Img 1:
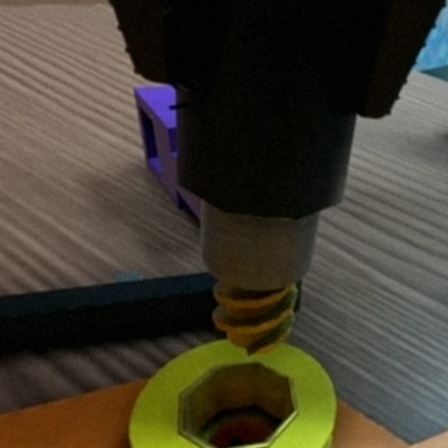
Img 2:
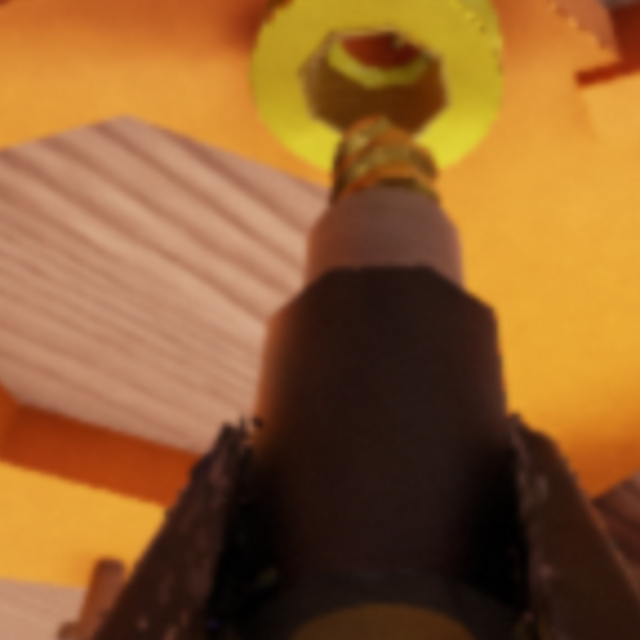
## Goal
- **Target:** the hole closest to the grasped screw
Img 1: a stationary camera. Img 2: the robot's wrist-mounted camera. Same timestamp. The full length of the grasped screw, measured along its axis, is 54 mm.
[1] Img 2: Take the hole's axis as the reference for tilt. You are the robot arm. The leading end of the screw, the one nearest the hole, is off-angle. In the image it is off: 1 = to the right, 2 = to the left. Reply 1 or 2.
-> 2
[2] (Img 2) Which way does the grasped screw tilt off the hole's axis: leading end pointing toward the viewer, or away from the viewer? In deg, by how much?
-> 2 deg away
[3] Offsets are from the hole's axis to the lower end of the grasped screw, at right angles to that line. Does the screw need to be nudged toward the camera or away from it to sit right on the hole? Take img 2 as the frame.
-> Away from it
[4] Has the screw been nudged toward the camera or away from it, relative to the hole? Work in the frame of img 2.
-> Toward it
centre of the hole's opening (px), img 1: [239, 402]
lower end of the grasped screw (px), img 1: [252, 333]
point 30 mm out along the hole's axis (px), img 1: [235, 266]
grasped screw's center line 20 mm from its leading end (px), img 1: [261, 230]
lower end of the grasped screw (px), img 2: [384, 150]
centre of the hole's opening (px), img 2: [375, 89]
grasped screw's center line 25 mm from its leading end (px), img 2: [383, 319]
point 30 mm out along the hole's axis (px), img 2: [355, 264]
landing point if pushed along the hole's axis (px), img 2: [391, 76]
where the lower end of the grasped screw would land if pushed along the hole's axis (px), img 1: [253, 392]
